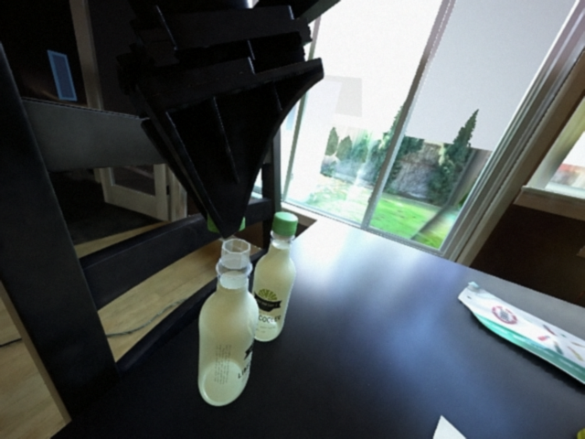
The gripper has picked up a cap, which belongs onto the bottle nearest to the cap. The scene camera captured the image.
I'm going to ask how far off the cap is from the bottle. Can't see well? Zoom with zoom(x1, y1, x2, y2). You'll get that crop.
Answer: zoom(170, 170, 270, 270)
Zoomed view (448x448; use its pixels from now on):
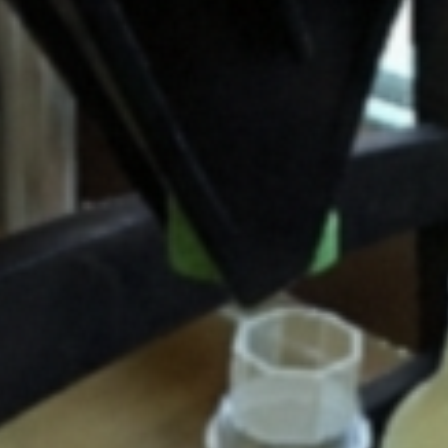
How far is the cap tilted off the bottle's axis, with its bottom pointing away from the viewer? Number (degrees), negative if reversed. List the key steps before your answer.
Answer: If it were straight, the cap would be seen about 63° from end-on
It's seen about 72° from end-on
Its top leans 72 - 63 = 9° away from the viewer, so its bottom points toward the viewer
Answer: -9
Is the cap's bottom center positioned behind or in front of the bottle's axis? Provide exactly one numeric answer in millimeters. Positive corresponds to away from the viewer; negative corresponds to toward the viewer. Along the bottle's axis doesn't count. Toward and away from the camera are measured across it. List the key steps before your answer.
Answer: Bottom at [255, 257], bottle at [300, 340]
Gap along the axis ≈ 8.7 mm
Pushed straight on, it lands at [252, 303]
Its miss has a component of 34.6 px away from the viewer
Scale that way ≈ 3.18 px/mm
Offset = 34.6 / 3.18 = 10.9 mm
Answer: 10.9
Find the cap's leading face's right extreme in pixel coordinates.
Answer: [336, 255]
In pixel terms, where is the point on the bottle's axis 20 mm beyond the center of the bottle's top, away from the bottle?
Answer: [311, 226]
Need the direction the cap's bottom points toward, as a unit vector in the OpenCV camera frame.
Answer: [-0.06, 0.96, 0.27]
